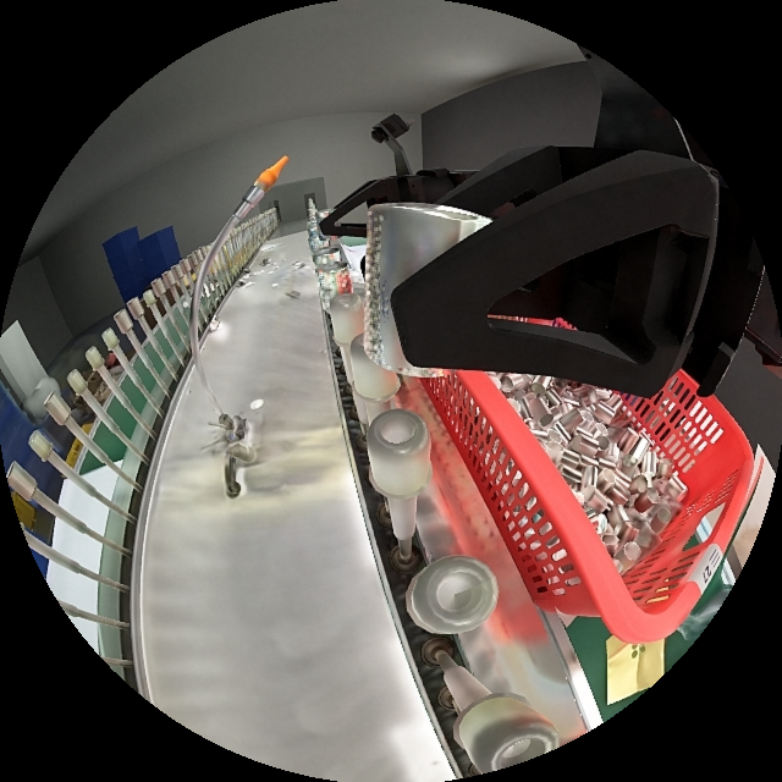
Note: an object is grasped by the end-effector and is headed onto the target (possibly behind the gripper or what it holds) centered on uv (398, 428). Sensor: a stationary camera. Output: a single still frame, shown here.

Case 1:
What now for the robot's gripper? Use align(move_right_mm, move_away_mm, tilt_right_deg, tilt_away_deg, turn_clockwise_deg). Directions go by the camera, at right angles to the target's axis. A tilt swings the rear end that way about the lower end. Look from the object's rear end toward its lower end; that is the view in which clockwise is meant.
align(-5.1, -3.2, -6, -5, 0)
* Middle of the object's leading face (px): (416, 346)
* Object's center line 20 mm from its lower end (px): (426, 265)
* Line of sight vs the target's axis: 39 degrees
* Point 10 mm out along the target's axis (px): (397, 405)
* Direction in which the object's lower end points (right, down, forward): [-0.07, 0.78, 0.62]
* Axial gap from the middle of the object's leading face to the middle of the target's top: 27.4 mm
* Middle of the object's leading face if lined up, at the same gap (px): (395, 354)
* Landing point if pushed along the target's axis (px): (414, 420)
